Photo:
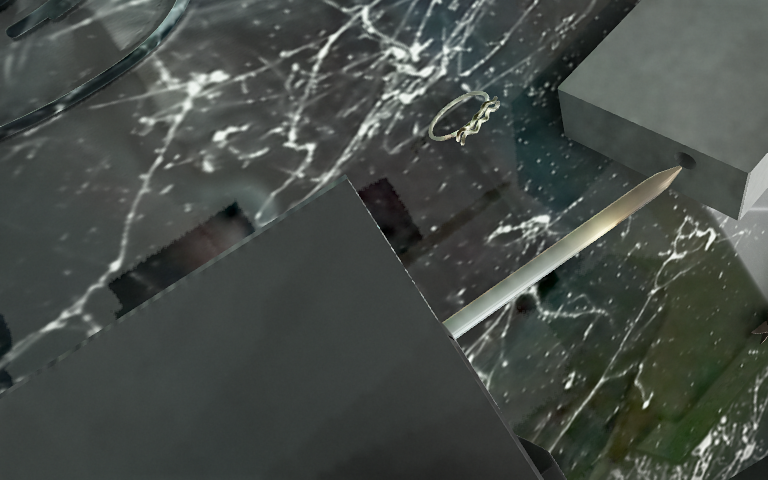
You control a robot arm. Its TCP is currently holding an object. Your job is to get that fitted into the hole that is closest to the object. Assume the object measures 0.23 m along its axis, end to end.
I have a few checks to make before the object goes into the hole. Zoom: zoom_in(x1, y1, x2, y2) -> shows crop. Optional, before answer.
zoom_in(600, 120, 740, 260)
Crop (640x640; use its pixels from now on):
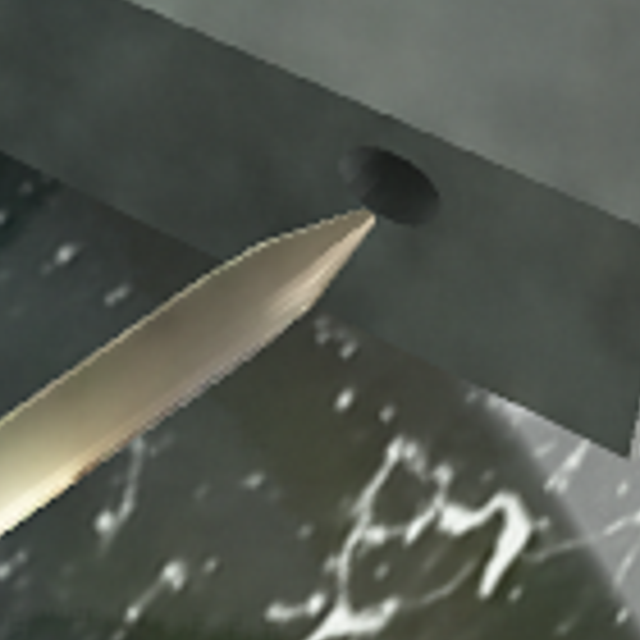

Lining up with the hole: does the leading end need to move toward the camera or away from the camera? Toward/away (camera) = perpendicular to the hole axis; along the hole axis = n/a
Away

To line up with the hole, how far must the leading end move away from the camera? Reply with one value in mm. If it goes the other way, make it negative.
5

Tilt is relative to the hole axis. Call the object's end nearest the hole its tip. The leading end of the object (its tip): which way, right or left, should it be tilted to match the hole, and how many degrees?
Left, 12°

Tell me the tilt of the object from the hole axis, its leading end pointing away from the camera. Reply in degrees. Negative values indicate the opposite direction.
2

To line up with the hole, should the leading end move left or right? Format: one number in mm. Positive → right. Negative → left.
0
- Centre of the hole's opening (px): [390, 186]
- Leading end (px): [368, 216]
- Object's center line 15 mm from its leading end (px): [161, 363]
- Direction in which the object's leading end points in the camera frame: [0.82, -0.55, 0.14]
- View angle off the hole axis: 59°
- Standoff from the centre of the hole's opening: 5 mm
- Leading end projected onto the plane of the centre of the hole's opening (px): [426, 151]
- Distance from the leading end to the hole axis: 5 mm
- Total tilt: 12°
